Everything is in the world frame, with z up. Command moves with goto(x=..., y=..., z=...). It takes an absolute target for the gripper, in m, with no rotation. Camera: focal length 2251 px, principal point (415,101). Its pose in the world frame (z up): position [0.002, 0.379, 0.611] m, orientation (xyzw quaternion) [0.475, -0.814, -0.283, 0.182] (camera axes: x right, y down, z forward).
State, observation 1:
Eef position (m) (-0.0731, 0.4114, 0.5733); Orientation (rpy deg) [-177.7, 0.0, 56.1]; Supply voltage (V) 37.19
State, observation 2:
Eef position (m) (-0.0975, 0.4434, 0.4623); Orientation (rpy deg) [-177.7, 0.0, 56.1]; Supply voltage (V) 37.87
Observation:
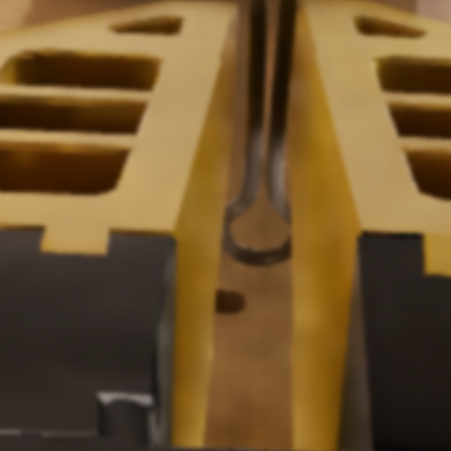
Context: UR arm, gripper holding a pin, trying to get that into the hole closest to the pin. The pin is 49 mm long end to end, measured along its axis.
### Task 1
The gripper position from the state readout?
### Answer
(-0.0975, 0.4434, 0.4623)

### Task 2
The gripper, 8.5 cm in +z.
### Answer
goto(x=-0.0975, y=0.4434, z=0.5473)

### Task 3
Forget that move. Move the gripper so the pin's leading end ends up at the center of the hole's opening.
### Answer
goto(x=-0.0980, y=0.4508, z=0.4624)
